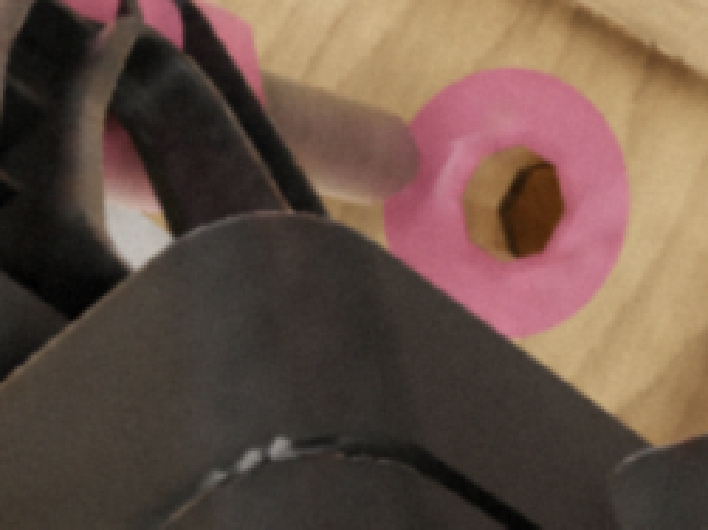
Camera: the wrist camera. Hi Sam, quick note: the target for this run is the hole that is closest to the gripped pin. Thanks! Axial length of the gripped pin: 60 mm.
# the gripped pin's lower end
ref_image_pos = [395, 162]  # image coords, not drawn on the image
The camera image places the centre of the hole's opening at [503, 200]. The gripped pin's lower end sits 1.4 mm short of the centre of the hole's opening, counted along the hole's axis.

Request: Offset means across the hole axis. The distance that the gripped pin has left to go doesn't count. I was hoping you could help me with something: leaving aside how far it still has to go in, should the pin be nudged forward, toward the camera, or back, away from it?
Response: forward

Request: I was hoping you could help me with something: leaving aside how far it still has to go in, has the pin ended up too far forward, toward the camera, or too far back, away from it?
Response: back

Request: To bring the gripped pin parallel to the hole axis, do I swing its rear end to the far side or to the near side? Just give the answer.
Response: near side

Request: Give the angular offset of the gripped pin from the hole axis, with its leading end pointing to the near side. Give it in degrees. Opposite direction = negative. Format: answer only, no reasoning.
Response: 3.9

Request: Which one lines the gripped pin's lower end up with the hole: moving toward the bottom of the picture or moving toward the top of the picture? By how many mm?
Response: down, 0.3 mm

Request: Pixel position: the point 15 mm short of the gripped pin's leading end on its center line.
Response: [301, 135]

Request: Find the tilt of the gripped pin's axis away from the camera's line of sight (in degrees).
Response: 30.9°

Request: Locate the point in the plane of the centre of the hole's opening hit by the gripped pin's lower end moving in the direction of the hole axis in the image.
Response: [403, 164]

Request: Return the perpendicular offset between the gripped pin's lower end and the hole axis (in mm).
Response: 9.8 mm
